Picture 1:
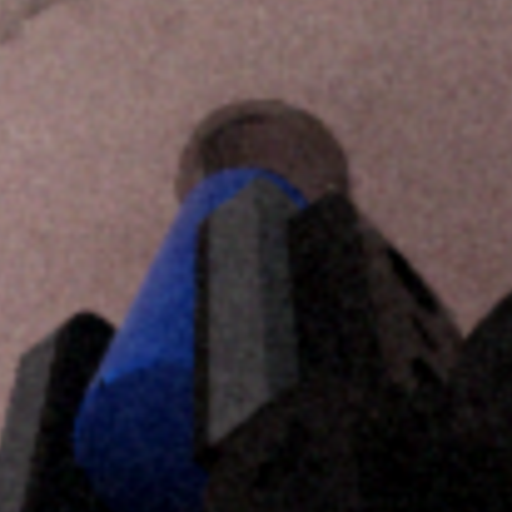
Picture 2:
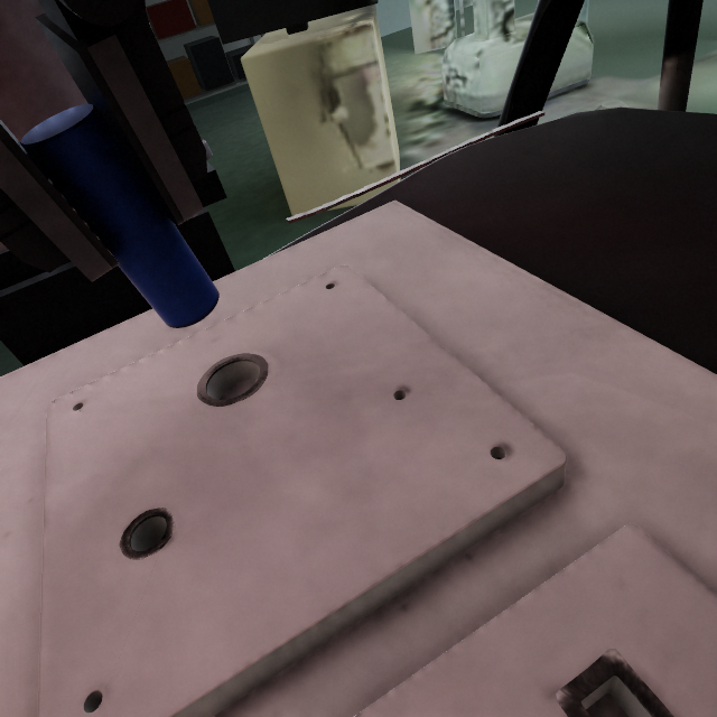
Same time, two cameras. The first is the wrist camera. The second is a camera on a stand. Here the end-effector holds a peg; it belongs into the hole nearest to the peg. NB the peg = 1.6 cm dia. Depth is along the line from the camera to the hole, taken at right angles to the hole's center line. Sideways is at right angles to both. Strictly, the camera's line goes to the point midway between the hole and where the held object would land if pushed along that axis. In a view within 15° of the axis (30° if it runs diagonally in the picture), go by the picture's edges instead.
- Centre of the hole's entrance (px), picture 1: [264, 187]
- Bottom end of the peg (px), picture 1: [247, 234]
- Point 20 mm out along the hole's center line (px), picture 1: [254, 222]
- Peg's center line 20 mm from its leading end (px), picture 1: [222, 305]
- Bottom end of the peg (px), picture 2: [192, 307]
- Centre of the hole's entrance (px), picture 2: [232, 378]
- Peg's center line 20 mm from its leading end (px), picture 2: [147, 246]
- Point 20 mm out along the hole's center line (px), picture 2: [204, 327]
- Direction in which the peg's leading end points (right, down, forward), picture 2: [0.28, 0.64, 0.72]
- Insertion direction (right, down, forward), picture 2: [0.22, 0.73, 0.65]
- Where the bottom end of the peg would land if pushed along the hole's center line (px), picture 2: [231, 378]
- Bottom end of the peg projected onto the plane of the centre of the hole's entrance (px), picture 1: [260, 186]
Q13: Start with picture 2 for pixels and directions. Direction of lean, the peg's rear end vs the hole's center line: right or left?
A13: Left
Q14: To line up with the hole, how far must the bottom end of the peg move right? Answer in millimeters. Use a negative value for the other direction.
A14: 0.3
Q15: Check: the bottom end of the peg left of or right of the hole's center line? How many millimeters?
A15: 0.3 mm left
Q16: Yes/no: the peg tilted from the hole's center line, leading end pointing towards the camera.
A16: No
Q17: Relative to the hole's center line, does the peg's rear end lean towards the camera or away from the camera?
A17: Towards
